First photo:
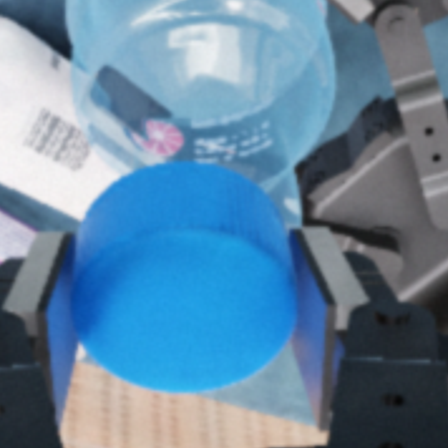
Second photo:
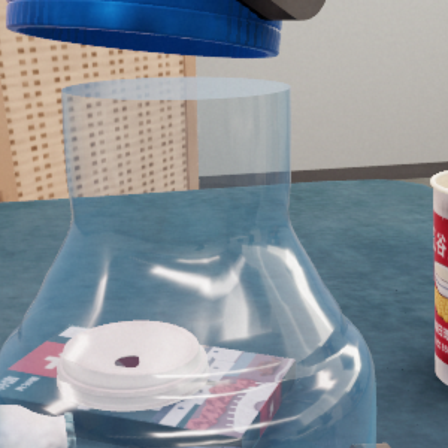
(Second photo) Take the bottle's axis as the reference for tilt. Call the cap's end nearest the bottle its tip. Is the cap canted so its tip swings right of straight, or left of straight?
Left

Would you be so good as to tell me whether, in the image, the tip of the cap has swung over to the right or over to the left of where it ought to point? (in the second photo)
It has swung 6.4° over to the left.

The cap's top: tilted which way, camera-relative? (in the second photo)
Away from the camera.

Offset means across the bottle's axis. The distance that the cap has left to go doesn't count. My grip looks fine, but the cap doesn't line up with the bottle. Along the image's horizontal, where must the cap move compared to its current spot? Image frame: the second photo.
To the right of it.

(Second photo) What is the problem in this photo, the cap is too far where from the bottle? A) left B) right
A

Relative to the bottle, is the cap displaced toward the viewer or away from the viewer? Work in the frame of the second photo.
Away from the viewer

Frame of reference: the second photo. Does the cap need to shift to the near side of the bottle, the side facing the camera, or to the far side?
near

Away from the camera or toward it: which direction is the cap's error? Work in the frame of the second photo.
Away from the camera.
